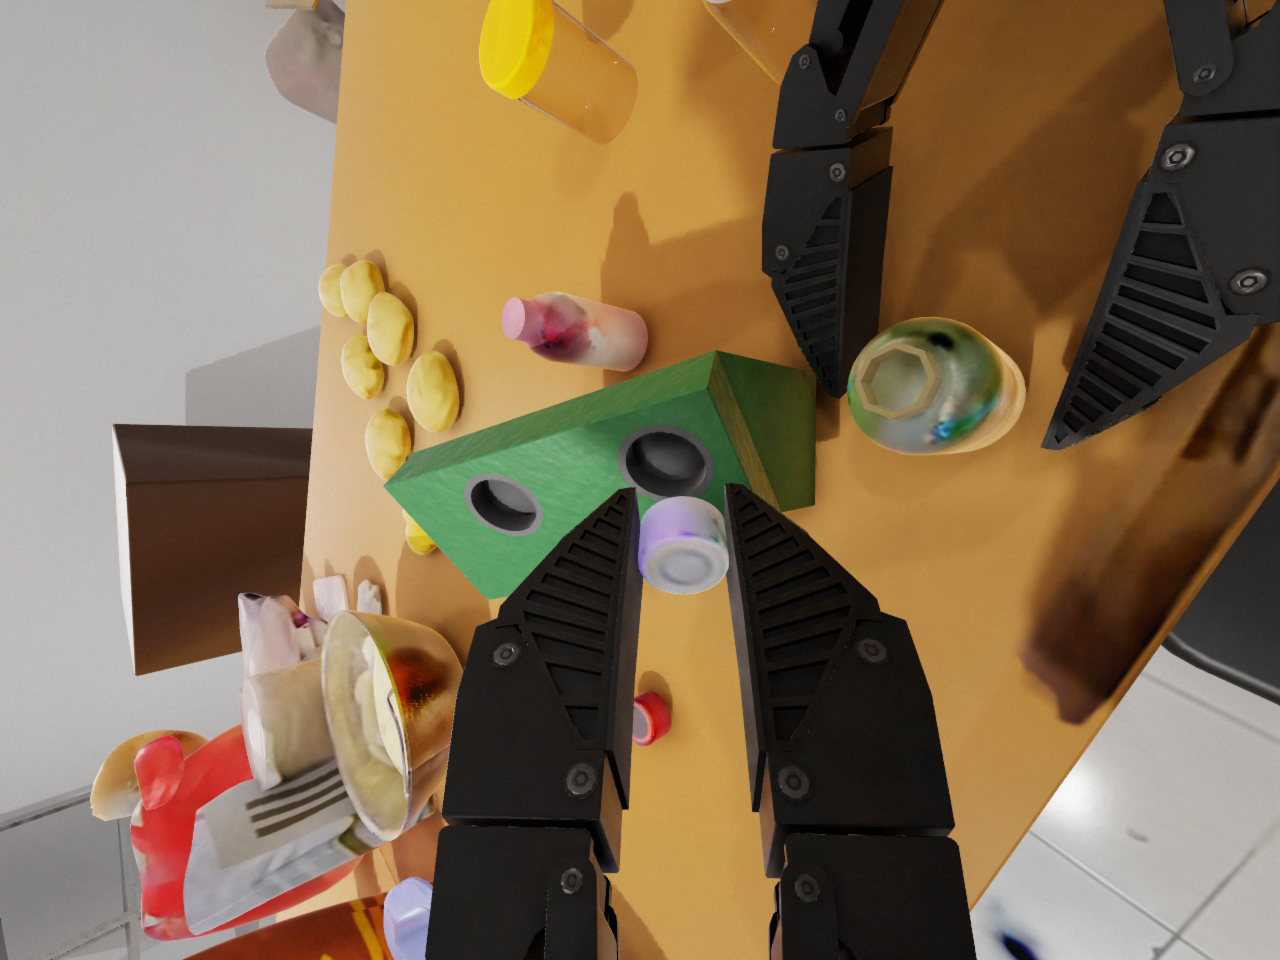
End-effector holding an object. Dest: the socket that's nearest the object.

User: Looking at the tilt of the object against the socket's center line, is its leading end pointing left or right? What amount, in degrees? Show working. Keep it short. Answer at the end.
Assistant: Leading end at (682, 525)
10 mm back along its center line: (683, 552)
If it were straight, that would be at (676, 552)
The difference has a component of 6.3 px right
At about 3.87 px/mm, that's 6.3 / 3.87 = 1.6 mm
Its rear end leans asin(1.6 / 10) = 9° that way, so its leading end points left
=> Left, 9°
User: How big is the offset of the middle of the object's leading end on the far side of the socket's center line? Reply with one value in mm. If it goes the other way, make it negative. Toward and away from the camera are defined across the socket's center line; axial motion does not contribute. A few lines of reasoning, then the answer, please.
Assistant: Leading end at (682, 525), socket at (665, 466)
Gap along the axis ≈ 25.7 mm
Pushed straight in, it lands at (694, 468)
Its miss has a component of 5.0 px to the near side
Scale that way ≈ 2.48 px/mm
Offset = 5.0 / 2.48 = 2.0 mm
=> -2.0
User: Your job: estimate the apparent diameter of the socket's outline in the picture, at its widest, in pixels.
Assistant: 81 px
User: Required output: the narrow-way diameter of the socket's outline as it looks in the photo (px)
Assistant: 63 px
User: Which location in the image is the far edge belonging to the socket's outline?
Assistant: (658, 495)
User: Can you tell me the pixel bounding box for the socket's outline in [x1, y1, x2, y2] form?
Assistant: [625, 432, 705, 496]
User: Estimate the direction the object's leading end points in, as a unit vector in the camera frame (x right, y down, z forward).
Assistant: [0.05, -0.62, 0.78]
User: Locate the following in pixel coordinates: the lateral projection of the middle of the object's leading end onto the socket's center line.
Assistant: (648, 522)
